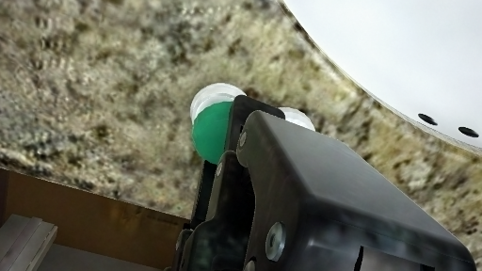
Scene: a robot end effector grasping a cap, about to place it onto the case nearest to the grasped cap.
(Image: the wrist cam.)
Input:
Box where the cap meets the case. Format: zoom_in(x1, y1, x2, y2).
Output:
zoom_in(170, 50, 290, 170)
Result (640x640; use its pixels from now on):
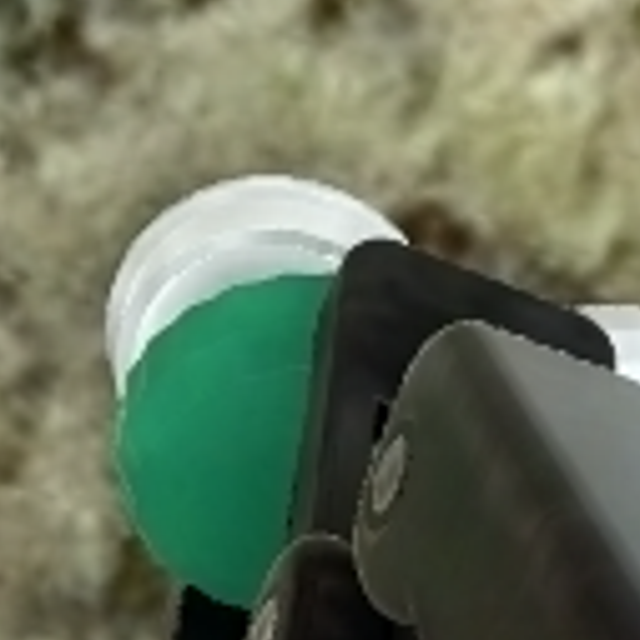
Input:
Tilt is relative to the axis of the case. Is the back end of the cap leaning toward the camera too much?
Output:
No
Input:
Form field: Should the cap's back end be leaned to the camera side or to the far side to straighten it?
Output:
The back end should be leaned 18.3° to the camera side.
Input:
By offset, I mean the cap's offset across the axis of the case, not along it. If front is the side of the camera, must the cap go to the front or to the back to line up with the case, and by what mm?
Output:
To the back, 3 mm.
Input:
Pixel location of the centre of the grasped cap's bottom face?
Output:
(320, 420)
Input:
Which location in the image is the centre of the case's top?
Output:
(269, 372)
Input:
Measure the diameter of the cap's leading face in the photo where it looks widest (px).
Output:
403 px
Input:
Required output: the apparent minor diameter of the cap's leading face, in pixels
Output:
283 px
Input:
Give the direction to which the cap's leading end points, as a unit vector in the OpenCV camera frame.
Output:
[-0.04, -0.72, 0.70]
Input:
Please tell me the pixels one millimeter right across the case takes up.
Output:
11.5
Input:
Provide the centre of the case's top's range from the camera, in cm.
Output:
18.1 cm
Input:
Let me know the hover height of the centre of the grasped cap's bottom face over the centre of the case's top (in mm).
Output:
16 mm
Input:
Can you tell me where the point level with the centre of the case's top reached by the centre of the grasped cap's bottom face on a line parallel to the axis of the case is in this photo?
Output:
(322, 339)
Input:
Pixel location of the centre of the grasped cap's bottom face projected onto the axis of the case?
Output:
(263, 454)
